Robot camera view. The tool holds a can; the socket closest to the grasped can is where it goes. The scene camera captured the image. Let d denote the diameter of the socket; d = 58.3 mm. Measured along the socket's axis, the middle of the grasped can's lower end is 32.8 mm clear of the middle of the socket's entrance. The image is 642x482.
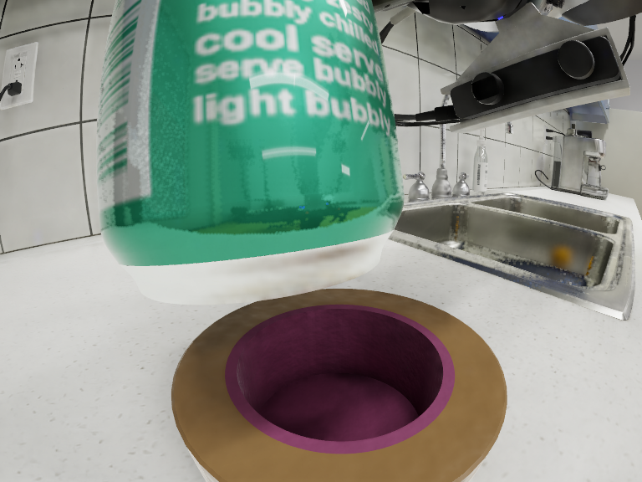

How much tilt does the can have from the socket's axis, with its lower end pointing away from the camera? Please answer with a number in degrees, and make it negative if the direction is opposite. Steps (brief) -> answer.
If it were straight, the can would be seen about 69° from end-on
It's seen about 80° from end-on
Its rear end leans 80 - 69 = 11° further from the camera, so its lower end points nearer to the camera
Answer: -11
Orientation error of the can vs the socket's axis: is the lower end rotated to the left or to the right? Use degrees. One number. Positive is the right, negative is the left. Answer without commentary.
4
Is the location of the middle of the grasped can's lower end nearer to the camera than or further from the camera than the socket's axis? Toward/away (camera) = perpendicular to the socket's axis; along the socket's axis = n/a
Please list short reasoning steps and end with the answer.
Lower end at (259, 269), socket at (340, 358)
Gap along the axis ≈ 32.8 mm
Pushed straight in, it lands at (273, 390)
Its miss has a component of 30.3 px nearer to the camera
Scale that way ≈ 2.45 px/mm
Offset = 30.3 / 2.45 = 12.4 mm
Answer: nearer
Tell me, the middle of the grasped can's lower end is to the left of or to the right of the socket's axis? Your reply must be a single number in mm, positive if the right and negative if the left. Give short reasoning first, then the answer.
Lower end at (259, 269), socket at (340, 358)
Gap along the axis ≈ 32.8 mm
Pushed straight in, it lands at (273, 390)
Its miss has a component of 68.3 px to the left
Scale that way ≈ 3.78 px/mm
Offset = 68.3 / 3.78 = 18.1 mm
Answer: -18.1
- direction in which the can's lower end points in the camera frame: [0.10, 0.99, 0.10]
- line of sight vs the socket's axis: 51°
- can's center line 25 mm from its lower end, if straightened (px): (251, 139)
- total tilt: 12°
